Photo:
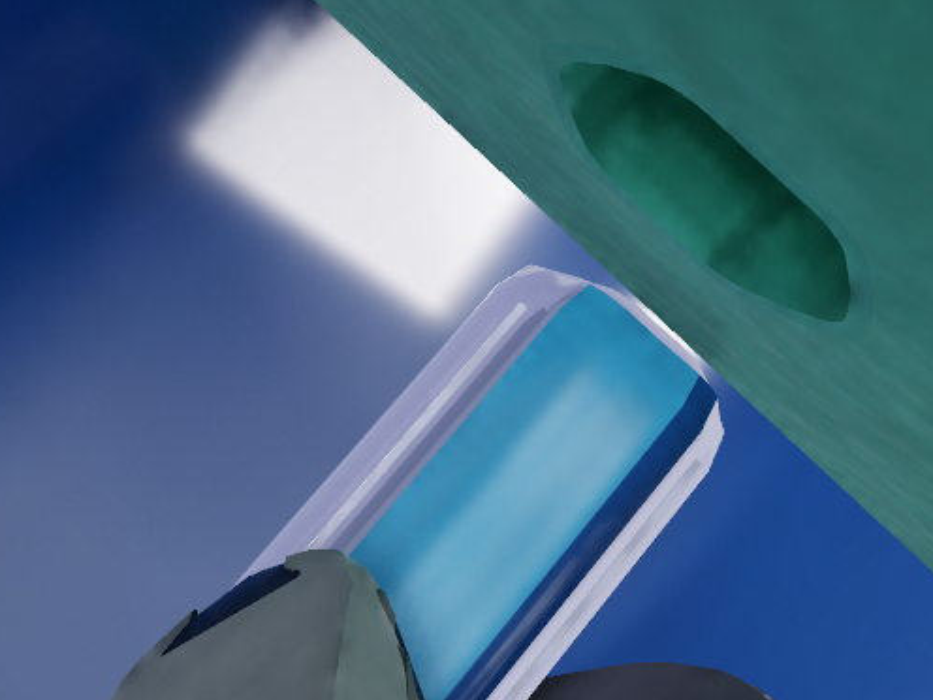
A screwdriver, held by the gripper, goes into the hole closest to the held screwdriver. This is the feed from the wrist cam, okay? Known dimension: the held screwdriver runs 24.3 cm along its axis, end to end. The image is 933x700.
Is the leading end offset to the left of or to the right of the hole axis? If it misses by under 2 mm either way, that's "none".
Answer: right
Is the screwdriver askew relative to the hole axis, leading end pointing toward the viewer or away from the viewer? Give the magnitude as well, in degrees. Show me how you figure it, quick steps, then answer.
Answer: Leading end at x=638, y=333
30 mm back along its center line: x=401, y=617
If it were straight, that would be at x=393, y=608
The difference has a component of 2.6 px toward the viewer
At about 1.12 px/mm, that's 2.6 / 1.12 = 2.3 mm
Its rear end leans asin(2.3 / 30) = 4° that way, so its leading end points away from the viewer
Final answer: 4 deg away
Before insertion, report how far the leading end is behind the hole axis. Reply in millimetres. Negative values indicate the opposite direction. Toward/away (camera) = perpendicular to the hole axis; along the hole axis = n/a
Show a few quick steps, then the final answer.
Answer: Leading end at x=638, y=333, hole at x=699, y=193
Gap along the axis ≈ 9.0 mm
Pushed straight in, it lands at x=707, y=255
Its miss has a component of 41.4 px away from the viewer
Scale that way ≈ 3.6 px/mm
Offset = 41.4 / 3.6 = 11.5 mm
Final answer: 11.5
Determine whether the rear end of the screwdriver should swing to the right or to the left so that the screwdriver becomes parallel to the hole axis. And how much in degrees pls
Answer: 2 deg left
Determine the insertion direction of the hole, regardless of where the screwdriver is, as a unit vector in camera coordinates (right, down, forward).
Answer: [0.67, -0.73, 0.14]
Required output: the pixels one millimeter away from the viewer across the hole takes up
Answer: 4.0
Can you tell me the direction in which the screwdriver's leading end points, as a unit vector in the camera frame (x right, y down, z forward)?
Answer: [0.65, -0.73, 0.22]
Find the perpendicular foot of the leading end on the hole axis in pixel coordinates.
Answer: x=622, y=279
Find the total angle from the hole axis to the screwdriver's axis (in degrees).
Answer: 5
